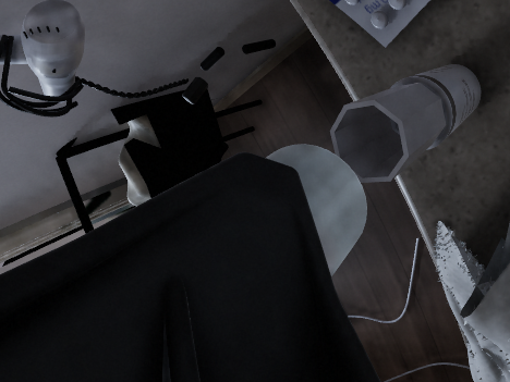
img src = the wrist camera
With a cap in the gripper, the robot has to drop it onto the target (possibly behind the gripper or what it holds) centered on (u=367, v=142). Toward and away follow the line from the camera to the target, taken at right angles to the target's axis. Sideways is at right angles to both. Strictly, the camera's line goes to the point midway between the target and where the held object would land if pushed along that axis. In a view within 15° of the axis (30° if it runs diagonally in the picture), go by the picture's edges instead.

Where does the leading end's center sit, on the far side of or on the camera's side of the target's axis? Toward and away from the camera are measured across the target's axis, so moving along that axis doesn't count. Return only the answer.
Far side

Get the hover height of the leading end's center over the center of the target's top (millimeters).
23 mm

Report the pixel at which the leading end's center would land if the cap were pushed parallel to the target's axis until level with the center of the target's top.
x=353, y=171

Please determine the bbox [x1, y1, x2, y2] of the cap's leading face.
[263, 142, 368, 248]

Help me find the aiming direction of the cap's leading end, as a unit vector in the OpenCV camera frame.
[0.61, -0.44, 0.66]

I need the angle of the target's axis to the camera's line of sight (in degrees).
28.3°

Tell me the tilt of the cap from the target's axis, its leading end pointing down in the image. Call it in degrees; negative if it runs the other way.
-6.5

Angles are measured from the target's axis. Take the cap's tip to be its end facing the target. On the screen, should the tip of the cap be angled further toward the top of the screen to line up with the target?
No
